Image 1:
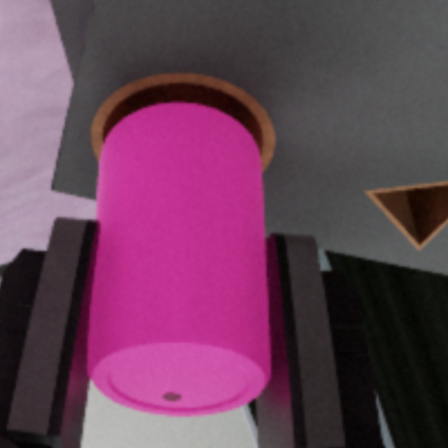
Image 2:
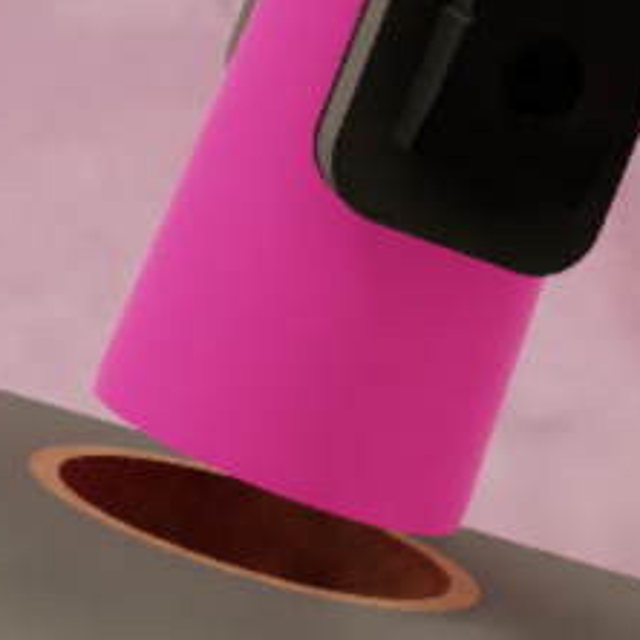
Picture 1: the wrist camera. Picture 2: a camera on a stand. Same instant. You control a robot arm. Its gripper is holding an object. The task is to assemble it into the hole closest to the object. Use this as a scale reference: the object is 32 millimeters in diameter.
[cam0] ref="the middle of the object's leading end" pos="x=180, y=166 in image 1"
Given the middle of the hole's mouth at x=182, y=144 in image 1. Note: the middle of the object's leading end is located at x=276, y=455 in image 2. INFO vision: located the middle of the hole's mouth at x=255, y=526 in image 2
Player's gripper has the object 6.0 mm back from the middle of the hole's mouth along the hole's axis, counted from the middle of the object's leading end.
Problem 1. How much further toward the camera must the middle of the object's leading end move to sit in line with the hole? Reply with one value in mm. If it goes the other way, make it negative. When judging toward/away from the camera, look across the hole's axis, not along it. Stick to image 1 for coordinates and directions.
0.0
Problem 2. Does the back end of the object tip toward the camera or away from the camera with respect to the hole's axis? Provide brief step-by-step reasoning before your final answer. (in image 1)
If it were straight, the object would be seen about 47° from end-on
It's seen about 43° from end-on
Its back end leans 47 - 43 = 4° toward the camera, so its leading end points away from the camera
Answer: toward
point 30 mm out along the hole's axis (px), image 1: x=176, y=268
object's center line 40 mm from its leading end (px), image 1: x=173, y=344
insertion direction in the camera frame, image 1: [0.02, -0.77, 0.64]
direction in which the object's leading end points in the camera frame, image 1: [0.01, -0.71, 0.70]
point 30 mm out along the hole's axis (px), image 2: x=363, y=169
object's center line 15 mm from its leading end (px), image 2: x=344, y=282
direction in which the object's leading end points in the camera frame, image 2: [-0.37, 0.91, 0.20]
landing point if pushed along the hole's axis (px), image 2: x=255, y=525
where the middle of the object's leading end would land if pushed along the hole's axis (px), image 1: x=181, y=144
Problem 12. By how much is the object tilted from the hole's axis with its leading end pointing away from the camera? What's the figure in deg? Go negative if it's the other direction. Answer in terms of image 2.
-1
